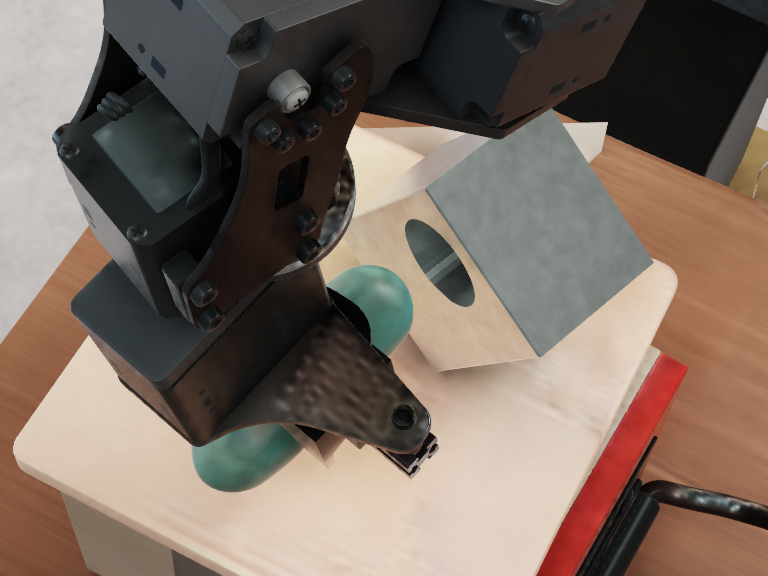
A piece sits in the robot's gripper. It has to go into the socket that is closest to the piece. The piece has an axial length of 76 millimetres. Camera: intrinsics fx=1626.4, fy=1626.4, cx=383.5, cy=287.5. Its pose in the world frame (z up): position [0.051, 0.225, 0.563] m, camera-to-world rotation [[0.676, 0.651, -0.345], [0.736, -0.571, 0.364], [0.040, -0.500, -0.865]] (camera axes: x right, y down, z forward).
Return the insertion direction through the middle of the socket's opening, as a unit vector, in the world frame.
[0.00, 1.00, 0.00]
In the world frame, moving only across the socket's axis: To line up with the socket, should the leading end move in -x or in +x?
+x
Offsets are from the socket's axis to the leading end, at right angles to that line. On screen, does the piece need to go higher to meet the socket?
No
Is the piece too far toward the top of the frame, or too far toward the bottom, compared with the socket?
Too far toward the top
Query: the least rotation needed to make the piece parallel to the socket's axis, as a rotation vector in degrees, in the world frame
[-12, 0, -4]
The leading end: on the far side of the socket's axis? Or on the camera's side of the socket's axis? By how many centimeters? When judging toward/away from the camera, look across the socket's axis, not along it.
0.1 cm to the far side
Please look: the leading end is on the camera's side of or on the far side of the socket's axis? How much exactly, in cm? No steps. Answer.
0.1 cm to the far side
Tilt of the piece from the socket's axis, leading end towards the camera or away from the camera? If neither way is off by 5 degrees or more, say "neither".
towards
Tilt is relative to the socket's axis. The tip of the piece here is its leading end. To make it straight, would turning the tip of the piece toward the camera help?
No
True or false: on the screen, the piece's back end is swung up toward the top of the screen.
False
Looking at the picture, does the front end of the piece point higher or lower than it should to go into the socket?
higher
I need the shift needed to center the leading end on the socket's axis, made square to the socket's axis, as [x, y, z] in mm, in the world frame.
[3.8, 0.0, -0.6]
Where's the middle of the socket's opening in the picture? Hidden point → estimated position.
(439,263)
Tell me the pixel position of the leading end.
(399,277)
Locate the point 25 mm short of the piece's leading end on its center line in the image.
(335,342)
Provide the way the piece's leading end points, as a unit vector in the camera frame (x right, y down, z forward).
[0.68, -0.70, 0.20]
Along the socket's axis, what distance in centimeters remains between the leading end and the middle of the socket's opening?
1.2 cm
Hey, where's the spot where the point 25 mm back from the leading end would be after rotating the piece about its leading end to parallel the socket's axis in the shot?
(330,330)
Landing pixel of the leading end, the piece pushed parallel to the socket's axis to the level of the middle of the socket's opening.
(430,253)
